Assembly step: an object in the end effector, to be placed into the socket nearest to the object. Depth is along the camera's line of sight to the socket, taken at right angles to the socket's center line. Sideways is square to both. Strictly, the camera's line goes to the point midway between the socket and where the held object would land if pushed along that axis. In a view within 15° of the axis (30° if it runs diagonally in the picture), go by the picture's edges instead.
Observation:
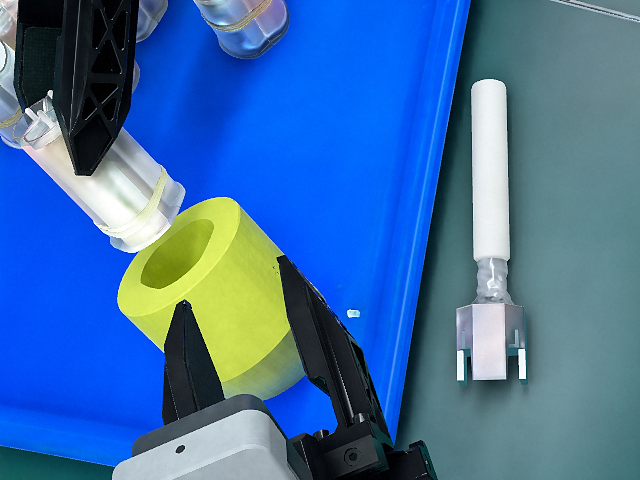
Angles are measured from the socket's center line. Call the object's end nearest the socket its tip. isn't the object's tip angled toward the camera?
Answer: no
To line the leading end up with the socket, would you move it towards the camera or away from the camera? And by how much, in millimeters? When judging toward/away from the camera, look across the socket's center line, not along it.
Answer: Towards, 5.9 mm
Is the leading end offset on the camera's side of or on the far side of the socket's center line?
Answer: Far side
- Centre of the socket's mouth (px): (177, 254)
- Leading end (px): (149, 218)
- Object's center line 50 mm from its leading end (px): (69, 136)
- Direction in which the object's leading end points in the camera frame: [0.56, 0.64, 0.52]
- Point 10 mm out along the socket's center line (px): (161, 238)
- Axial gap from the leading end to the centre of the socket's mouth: 17.7 mm
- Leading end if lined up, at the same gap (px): (149, 225)
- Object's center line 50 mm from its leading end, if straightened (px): (67, 134)
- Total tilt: 4°
